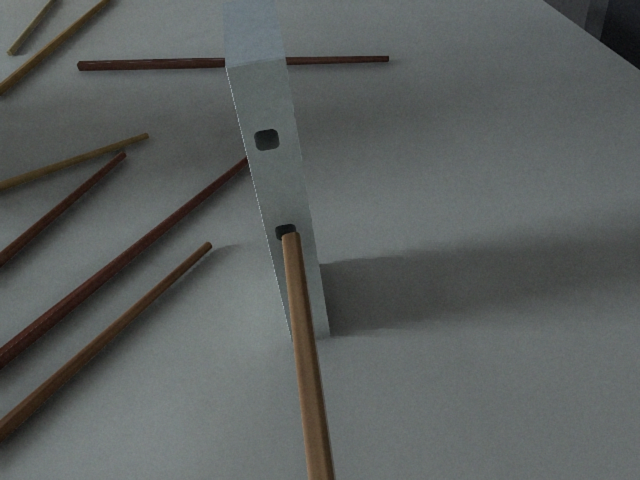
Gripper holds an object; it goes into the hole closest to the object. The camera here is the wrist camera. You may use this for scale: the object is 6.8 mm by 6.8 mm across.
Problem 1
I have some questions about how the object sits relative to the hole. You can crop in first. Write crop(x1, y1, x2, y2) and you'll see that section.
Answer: crop(230, 190, 340, 300)
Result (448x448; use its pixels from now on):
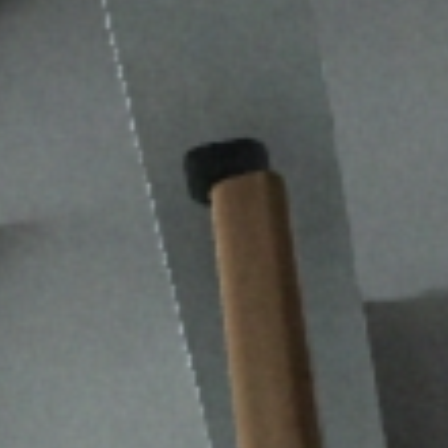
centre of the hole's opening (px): (228, 172)

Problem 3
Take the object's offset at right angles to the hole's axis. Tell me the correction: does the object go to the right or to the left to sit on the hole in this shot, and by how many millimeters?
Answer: To the left, 1.8 millimeters

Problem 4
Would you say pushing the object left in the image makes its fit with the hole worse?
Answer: No

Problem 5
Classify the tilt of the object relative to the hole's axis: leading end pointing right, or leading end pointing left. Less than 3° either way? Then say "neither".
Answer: neither
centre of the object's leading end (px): (251, 195)
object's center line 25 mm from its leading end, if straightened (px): (281, 403)

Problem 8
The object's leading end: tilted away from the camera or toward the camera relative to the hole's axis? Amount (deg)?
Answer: 0°
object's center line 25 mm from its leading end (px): (278, 404)
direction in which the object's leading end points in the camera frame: [-0.12, -0.70, 0.71]

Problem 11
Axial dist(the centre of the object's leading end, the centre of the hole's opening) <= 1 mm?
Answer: no

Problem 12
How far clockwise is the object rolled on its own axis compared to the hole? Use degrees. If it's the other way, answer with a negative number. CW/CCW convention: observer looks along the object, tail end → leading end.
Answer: -6

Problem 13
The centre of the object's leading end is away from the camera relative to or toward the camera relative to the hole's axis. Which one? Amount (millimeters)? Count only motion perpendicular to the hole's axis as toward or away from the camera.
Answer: toward, 3.5 mm

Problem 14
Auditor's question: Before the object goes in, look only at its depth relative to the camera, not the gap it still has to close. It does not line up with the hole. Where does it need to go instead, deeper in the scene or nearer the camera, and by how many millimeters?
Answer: Deeper in the scene, 3.5 mm
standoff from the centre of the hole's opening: 7.1 mm
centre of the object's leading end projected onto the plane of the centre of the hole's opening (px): (243, 142)
